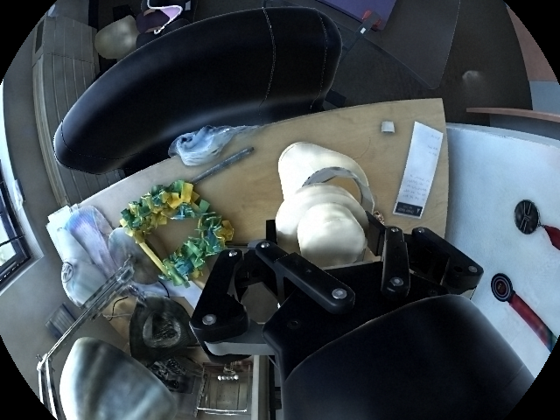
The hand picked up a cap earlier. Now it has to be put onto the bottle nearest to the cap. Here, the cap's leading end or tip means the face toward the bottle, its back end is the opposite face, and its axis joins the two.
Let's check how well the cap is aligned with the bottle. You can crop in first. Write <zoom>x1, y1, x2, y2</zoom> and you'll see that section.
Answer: <zoom>210, 120, 420, 330</zoom>
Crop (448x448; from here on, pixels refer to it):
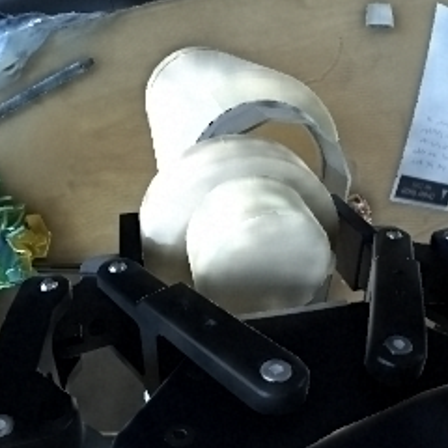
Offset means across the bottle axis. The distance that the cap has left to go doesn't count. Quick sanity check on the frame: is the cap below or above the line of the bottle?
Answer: Below
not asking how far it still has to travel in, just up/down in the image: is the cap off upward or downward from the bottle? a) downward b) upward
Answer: a
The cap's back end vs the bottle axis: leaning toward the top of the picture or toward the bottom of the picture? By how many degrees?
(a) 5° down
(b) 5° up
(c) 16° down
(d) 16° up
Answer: a
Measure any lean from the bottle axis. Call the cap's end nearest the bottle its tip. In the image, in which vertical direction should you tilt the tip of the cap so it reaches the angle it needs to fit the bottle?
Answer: Down
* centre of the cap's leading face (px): (231, 220)
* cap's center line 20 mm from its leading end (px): (242, 249)
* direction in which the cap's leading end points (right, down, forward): [-0.04, -0.45, 0.89]
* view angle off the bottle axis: 28°
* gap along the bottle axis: 6 mm
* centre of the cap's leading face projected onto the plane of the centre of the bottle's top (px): (228, 214)
